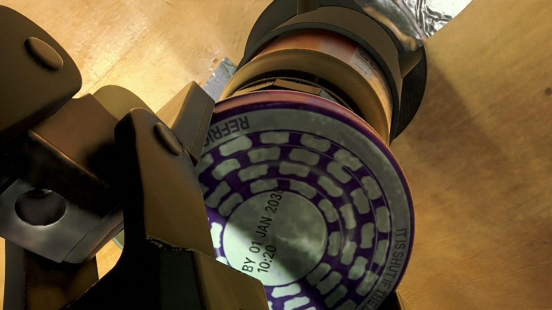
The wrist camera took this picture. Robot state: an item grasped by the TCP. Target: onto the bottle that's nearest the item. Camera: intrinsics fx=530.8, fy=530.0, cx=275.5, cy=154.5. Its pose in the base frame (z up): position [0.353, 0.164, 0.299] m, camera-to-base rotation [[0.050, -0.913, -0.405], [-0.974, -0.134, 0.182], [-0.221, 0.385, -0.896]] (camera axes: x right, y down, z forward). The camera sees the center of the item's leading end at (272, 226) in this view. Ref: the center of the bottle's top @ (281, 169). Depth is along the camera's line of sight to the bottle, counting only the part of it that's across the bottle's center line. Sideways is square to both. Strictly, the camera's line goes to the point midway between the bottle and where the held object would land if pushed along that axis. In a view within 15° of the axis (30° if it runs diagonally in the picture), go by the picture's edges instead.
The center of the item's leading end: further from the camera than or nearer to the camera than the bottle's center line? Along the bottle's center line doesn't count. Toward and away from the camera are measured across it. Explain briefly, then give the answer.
Leading end at (272, 226), bottle at (281, 169)
Gap along the axis ≈ 55.6 mm
Pushed straight on, it lands at (309, 143)
Its miss has a component of 35.8 px nearer to the camera
Scale that way ≈ 2.63 px/mm
Offset = 35.8 / 2.63 = 13.6 mm
Answer: Nearer

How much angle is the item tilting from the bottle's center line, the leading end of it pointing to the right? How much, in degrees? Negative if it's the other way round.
-16

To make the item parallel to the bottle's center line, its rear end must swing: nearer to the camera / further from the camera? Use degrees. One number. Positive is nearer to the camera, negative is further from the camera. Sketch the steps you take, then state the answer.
Leading end at (272, 226)
10 mm back along its center line: (277, 245)
If it were straight, that would be at (262, 248)
The difference has a component of 7.8 px nearer to the camera
At about 3.65 px/mm, that's 7.8 / 3.65 = 2.1 mm
Its rear end leans asin(2.1 / 10) = 12° that way, so its leading end points further from the camera
Answer: -12

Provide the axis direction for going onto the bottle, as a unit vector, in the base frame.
[0.00, 0.00, -1.00]

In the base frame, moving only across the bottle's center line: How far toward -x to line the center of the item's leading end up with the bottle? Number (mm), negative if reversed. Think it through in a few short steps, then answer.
Move to the right ≈ -4.9 mm, along [-0.34, -0.94, 0.00]
Move further from the camera ≈ 13.6 mm, along [-0.94, 0.34, 0.00]
x: -4.9 × -0.34 + 13.6 × -0.94 = -11.1 mm
Answer: +11.1

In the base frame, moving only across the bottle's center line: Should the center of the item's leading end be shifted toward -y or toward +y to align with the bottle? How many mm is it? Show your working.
Move to the right ≈ -4.9 mm, along [-0.34, -0.94, 0.00]
Move further from the camera ≈ 13.6 mm, along [-0.94, 0.34, 0.00]
y: -4.9 × -0.94 + 13.6 × 0.34 = 9.2 mm
Answer: +y, 9.2 mm

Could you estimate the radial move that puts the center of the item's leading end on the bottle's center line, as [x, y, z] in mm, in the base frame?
[-11.1, 9.3, 0.0]

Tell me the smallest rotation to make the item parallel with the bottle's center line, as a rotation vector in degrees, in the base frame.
[-19, -6, 0]

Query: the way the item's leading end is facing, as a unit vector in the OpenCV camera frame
[-0.12, -0.31, 0.94]

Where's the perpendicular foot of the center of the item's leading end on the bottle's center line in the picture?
(234, 258)
